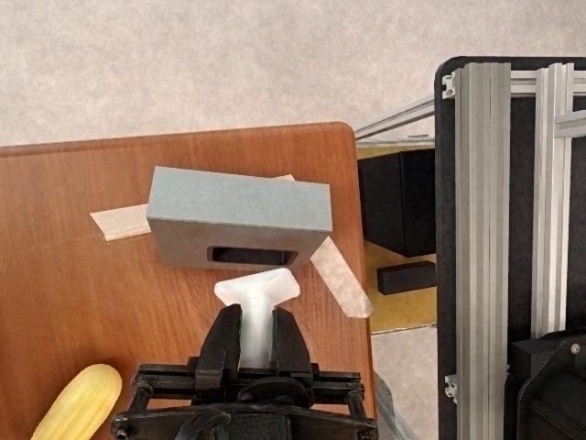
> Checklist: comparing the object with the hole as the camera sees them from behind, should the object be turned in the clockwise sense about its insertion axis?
Yes
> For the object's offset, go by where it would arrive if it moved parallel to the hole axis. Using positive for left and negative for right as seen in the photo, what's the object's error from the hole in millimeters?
-4.2 mm
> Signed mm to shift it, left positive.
4.2 mm
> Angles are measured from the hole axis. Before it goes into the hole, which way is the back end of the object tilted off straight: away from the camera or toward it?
The back end is tilted 18° toward the camera.
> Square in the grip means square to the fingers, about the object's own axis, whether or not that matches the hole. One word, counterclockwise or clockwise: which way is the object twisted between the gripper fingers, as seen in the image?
counterclockwise
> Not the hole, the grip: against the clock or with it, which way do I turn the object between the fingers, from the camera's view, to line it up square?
with
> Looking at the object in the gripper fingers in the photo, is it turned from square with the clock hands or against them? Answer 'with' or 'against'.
against
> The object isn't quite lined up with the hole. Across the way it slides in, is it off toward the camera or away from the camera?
toward
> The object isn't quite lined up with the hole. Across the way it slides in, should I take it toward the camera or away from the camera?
away
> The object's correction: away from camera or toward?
Away from the camera.
